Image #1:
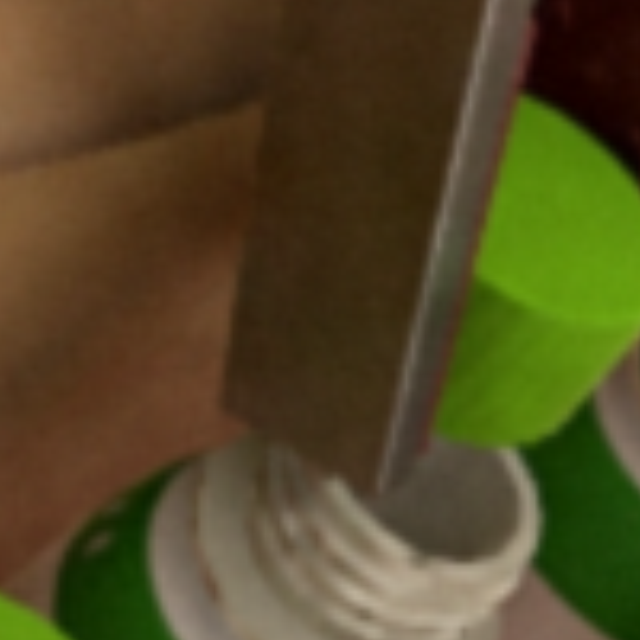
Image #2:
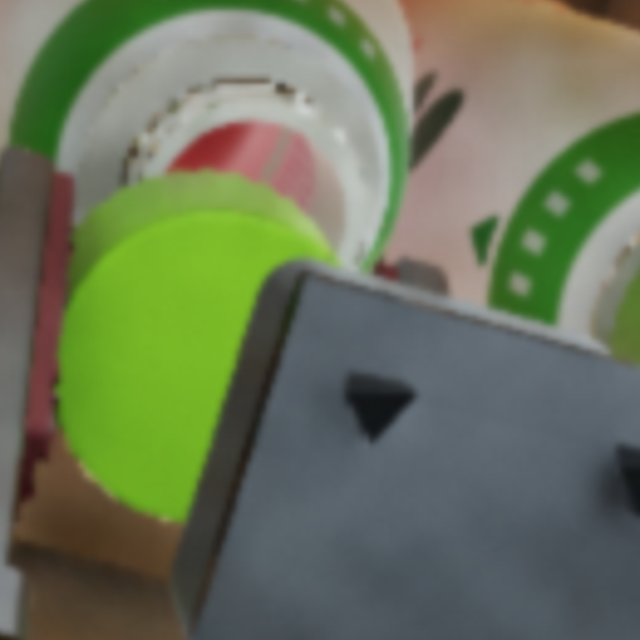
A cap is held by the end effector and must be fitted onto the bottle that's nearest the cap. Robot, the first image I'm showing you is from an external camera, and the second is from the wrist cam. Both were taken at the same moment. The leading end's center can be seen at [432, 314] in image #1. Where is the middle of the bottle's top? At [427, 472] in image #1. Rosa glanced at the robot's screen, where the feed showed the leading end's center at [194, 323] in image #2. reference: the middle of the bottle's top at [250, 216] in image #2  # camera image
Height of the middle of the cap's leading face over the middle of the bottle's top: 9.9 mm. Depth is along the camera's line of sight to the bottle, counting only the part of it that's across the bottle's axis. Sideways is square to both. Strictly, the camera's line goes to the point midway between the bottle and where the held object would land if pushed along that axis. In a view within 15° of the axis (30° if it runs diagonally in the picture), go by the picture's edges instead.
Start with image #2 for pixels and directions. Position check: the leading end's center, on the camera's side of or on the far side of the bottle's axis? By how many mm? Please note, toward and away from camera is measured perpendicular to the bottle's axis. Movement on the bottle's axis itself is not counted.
4 mm to the far side
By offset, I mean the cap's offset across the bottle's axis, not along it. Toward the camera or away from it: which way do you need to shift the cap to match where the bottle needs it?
Toward
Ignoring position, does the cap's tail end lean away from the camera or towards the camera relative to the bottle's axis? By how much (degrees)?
0°
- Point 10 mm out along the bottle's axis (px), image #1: [484, 406]
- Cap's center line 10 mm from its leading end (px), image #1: [489, 240]
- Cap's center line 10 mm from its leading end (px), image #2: [205, 351]
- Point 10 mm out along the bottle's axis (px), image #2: [264, 238]
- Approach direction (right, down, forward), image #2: [-0.14, -0.10, 0.99]
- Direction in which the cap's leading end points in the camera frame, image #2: [-0.14, -0.10, 0.99]
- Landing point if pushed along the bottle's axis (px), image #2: [183, 298]
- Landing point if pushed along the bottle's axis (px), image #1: [379, 380]
